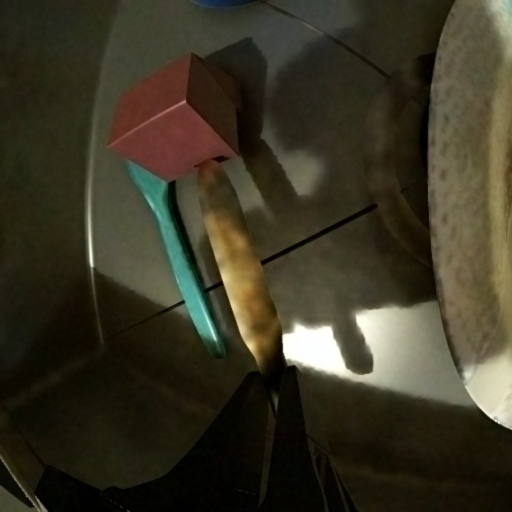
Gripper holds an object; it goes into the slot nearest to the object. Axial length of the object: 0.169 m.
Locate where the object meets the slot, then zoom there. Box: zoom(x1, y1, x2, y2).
zoom(120, 130, 270, 280)
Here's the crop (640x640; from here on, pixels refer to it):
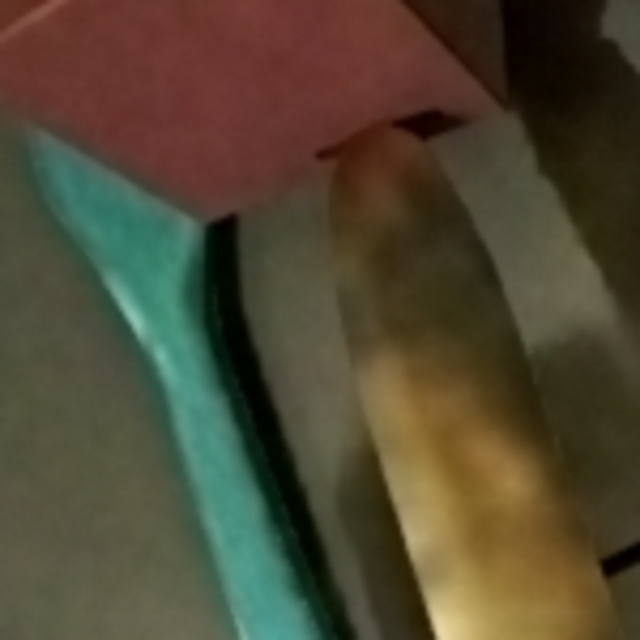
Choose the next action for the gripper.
Swing the object's back end 14° to the left and 6° toward the viewer, pivoting on its leading end. Move the object 1.3 mm to the right and 2.8 mm away from the viewer. Then guide it straight in.
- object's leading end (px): (364, 128)
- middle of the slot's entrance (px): (377, 135)
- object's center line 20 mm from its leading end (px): (415, 301)
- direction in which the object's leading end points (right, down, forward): [-0.31, -0.95, 0.09]
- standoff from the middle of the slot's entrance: 1.1 mm
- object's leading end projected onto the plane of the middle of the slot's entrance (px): (364, 120)
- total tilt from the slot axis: 15°
